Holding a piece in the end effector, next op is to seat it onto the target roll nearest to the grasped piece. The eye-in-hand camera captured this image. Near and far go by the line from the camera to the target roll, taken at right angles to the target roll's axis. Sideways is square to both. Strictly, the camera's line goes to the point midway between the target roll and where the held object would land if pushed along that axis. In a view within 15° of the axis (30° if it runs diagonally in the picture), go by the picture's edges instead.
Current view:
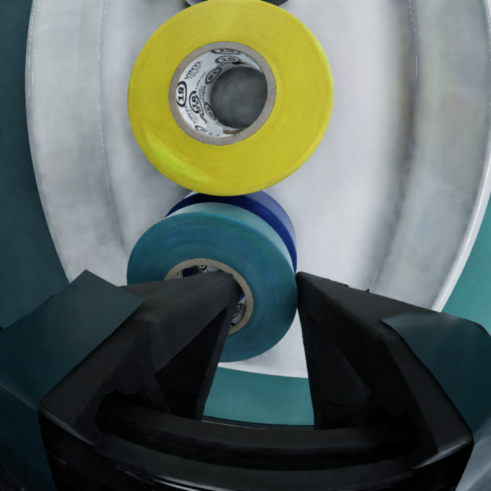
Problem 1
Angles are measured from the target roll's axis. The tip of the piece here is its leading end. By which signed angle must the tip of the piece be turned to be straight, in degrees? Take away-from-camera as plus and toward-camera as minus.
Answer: -10°
